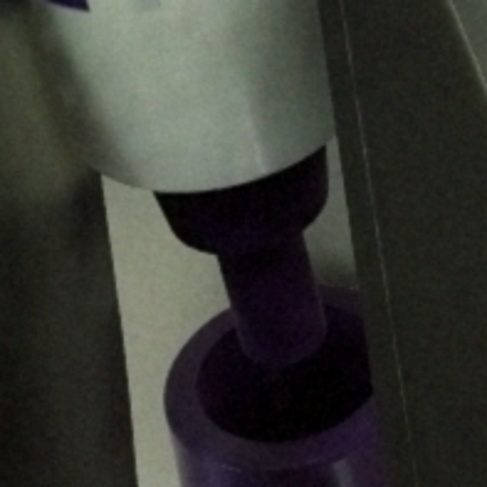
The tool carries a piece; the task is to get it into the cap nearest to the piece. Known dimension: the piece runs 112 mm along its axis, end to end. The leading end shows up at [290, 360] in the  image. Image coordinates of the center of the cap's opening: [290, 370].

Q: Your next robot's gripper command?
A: It's lined up and straight, so slide it straight in.
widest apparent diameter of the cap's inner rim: 192 px
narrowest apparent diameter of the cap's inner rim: 131 px
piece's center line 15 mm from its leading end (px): [236, 158]
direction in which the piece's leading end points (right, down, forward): [0.18, 0.82, 0.54]
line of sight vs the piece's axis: 48.1°
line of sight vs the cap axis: 47.3°
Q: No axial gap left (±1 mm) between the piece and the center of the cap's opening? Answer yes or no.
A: yes
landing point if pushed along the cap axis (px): [293, 369]
